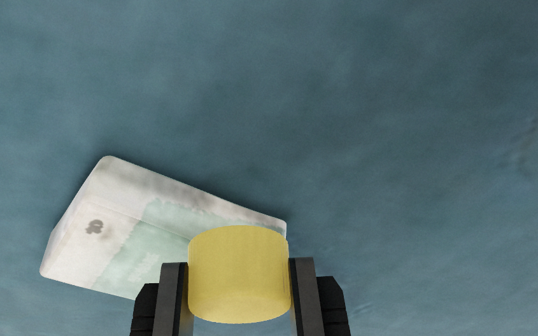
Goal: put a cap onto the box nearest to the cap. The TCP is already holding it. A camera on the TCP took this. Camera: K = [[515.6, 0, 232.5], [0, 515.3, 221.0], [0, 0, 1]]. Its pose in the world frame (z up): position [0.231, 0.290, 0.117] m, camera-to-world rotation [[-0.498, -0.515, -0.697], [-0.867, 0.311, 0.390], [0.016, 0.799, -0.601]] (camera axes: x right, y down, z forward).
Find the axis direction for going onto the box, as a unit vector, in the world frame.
[0.00, 0.00, -1.00]

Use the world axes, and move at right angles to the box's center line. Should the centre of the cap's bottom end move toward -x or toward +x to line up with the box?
-x

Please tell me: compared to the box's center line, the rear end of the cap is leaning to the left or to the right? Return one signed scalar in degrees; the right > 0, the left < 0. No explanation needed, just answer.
1.3

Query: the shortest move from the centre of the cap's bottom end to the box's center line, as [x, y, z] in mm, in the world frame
[-10.3, 37.1, 0.0]

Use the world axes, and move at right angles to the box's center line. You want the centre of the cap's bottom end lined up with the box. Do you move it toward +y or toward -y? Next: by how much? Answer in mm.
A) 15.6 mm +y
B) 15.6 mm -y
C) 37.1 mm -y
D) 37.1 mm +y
D

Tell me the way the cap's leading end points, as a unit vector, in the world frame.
[0.15, -0.08, -0.98]

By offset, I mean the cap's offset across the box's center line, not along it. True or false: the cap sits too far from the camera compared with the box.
False

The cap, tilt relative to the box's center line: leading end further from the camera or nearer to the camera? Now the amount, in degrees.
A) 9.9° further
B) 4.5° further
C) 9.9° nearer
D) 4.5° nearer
C

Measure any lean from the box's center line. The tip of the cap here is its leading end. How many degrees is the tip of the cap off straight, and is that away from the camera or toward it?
9.9°, toward the camera

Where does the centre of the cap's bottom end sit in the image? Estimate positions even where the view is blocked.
(237, 246)

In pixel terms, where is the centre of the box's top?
(160, 273)

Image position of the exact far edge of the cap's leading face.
(233, 265)

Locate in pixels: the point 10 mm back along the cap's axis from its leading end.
(238, 278)

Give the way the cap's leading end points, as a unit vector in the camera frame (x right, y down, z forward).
[-0.02, -0.89, 0.45]

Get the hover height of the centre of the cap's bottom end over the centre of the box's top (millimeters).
7.7

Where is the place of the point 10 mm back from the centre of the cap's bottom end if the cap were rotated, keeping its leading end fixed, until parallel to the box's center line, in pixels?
(238, 275)

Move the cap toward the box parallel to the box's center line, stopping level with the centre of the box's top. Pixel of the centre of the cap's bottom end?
(237, 226)
